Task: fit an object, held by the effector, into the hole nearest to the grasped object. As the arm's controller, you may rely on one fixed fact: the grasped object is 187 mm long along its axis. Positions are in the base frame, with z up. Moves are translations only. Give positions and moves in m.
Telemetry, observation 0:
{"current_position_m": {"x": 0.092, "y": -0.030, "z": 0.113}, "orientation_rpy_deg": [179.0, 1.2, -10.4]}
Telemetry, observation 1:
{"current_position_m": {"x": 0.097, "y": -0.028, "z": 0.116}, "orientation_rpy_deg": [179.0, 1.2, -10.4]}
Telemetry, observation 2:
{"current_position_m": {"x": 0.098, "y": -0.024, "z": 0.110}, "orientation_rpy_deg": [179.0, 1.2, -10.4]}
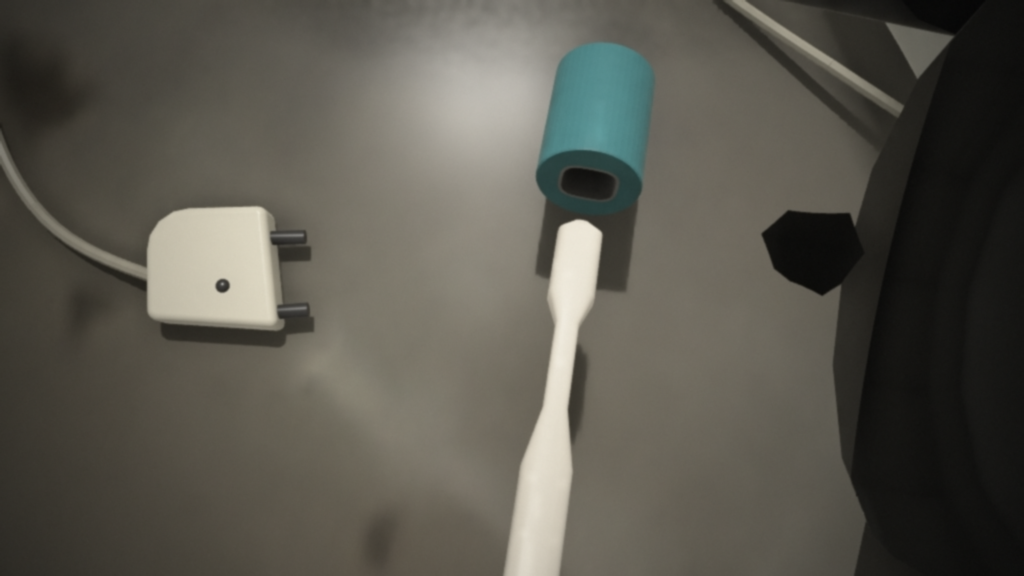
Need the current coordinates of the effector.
{"x": 0.098, "y": -0.024, "z": 0.110}
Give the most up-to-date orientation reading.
[179.0, 1.2, -10.4]
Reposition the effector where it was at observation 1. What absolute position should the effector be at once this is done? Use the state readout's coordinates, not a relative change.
{"x": 0.097, "y": -0.028, "z": 0.116}
